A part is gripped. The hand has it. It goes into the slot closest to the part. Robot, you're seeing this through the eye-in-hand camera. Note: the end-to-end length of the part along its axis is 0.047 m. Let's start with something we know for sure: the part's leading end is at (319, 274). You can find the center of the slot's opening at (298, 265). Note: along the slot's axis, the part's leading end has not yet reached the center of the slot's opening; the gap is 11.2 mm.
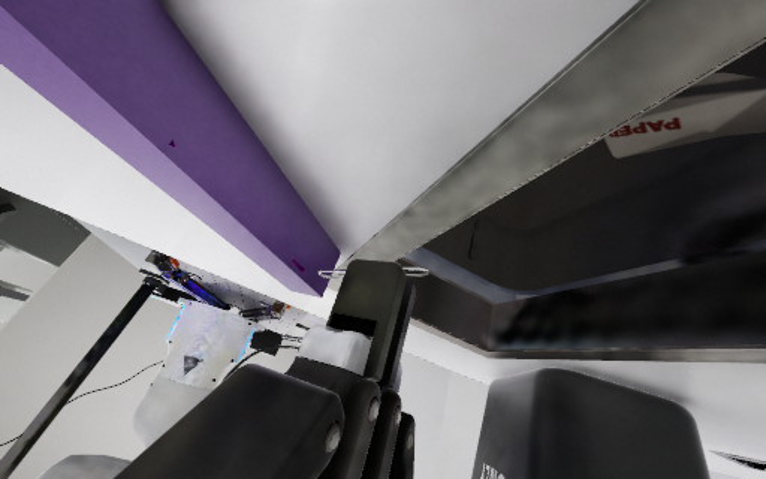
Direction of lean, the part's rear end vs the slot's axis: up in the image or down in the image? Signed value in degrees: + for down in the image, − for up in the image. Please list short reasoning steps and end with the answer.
Leading end at (319, 274)
30 mm back along its center line: (386, 273)
If it were straight, that would be at (385, 287)
The difference has a component of 13.8 px up in the image
At about 2.63 px/mm, that's 13.8 / 2.63 = 5.2 mm
Its rear end leans asin(5.2 / 30) = 10° that way, so its leading end points down in the image
Answer: -10
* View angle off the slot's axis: 53 degrees
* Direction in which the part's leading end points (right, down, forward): [-0.93, 0.06, 0.35]
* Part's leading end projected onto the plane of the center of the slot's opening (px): (297, 270)
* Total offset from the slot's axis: 2.0 mm
